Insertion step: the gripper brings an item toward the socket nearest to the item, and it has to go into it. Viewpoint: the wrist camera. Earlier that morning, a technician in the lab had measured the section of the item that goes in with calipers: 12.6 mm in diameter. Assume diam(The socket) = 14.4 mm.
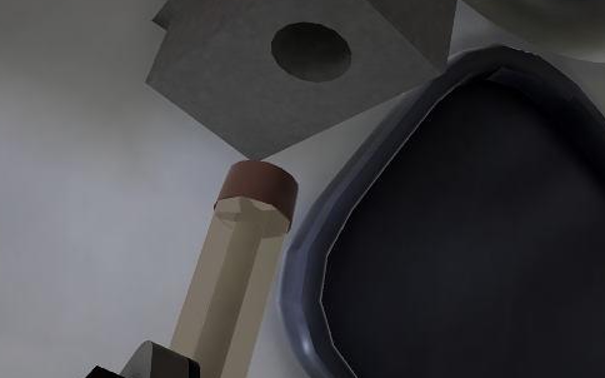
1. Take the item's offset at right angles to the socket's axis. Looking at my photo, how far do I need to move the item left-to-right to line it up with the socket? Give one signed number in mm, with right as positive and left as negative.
+2 mm
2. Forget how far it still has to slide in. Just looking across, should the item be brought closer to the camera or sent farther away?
closer
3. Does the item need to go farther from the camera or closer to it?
Closer to the camera, by 3 mm.
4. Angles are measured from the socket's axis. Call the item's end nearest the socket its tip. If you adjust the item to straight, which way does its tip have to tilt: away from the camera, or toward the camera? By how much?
Away from the camera, 2 degrees
